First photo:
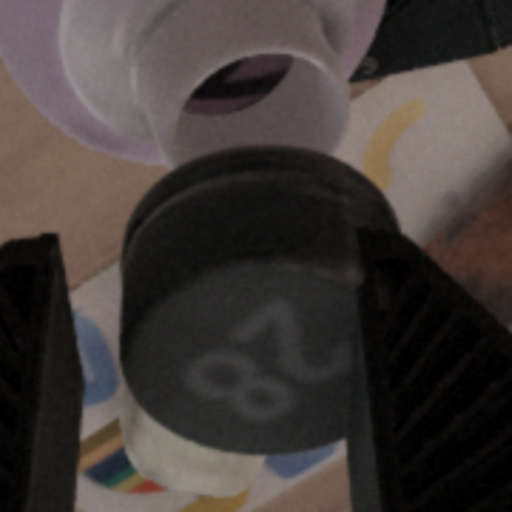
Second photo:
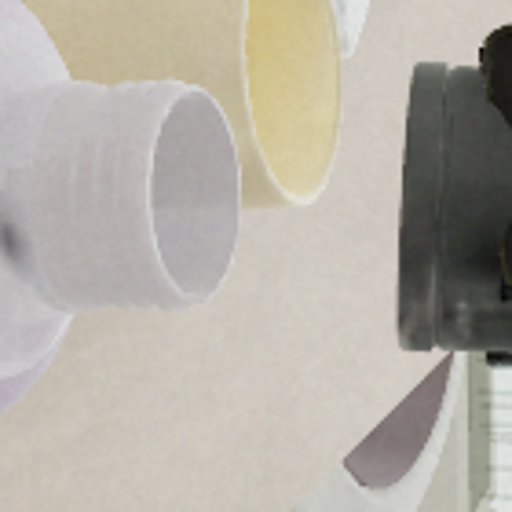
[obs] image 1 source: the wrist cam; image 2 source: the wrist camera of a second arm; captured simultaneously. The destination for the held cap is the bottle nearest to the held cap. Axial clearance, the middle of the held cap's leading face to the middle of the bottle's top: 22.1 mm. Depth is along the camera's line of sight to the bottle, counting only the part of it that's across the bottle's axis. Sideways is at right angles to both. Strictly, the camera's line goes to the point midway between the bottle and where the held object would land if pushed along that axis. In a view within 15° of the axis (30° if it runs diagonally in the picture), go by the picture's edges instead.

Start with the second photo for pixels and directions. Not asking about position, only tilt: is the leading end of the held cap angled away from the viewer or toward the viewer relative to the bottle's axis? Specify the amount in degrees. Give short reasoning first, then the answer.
If it were straight, the held cap would be seen about 74° from end-on
It's seen about 87° from end-on
Its tail end leans 87 - 74 = 13° away from the viewer, so its leading end points toward the viewer
Answer: toward, 13 deg
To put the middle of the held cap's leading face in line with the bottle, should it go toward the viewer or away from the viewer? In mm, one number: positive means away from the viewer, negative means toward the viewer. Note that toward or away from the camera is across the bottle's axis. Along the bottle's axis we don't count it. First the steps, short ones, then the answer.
The second photo: leading end at (408, 205), bottle at (197, 195)
The first photo: leading end at (261, 252), bottle at (259, 128)
Let g be the gap along the axis, d the offset away from the second photo's camera, and s the offset downward in the second photo
s ≈ 1.4 mm
In the second photo it looks 22.3 mm out along the axis: 0.9 g + 0.44 d = 22.3
In the first photo it looks -5.6 mm across the axis (right is positive): -1.0 d + 0.01 s = -5.6
Solving: g = 22.0 mm, d = 5.6 mm
Answer: -5.6
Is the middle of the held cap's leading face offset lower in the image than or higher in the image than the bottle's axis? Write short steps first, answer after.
Leading end at (408, 205), bottle at (197, 195)
Gap along the axis ≈ 22.1 mm
Pushed straight on, it lands at (219, 207)
Its miss has a component of 12.6 px toward the bottom of the picture
Scale that way ≈ 9.02 px/mm
Offset = 12.6 / 9.02 = 1.4 mm
Answer: lower
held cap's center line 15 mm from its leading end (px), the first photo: (266, 353)
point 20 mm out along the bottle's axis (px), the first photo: (306, 228)
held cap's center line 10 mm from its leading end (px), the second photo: (501, 210)
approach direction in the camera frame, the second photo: [-0.89, 0.04, 0.45]
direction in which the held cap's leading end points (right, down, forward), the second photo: [-0.97, -0.04, 0.24]
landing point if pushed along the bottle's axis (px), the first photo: (214, 139)
